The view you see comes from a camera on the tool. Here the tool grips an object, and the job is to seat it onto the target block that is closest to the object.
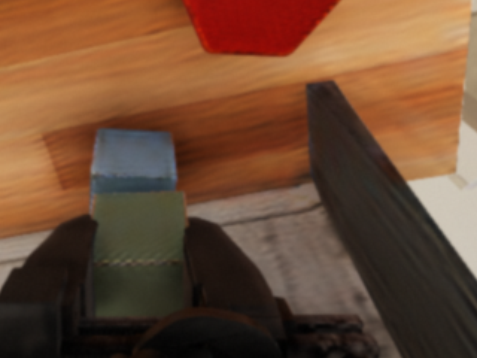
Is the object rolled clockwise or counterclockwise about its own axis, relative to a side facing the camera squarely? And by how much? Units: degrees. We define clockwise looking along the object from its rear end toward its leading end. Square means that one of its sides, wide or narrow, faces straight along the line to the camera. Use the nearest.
counterclockwise, 3.6°

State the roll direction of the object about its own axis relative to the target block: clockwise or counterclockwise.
counterclockwise

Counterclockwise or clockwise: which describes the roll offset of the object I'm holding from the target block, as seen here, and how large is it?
Counterclockwise, 6.5°.

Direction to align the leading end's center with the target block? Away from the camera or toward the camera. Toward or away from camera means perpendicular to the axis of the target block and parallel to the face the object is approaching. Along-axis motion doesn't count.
toward

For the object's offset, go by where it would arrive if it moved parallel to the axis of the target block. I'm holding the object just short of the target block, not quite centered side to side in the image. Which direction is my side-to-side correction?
Leftward.

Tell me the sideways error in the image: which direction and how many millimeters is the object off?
Right, 3.5 mm
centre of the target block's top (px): (131, 209)
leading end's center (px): (141, 225)
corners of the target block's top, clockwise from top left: (89, 173), (177, 178), (169, 243), (88, 239)
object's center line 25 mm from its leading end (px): (140, 287)
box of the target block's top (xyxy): [88, 173, 177, 243]
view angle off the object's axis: 43.3°
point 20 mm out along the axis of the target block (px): (129, 254)
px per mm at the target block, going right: 2.9
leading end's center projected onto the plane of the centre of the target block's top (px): (141, 214)
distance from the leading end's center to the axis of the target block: 4.1 mm
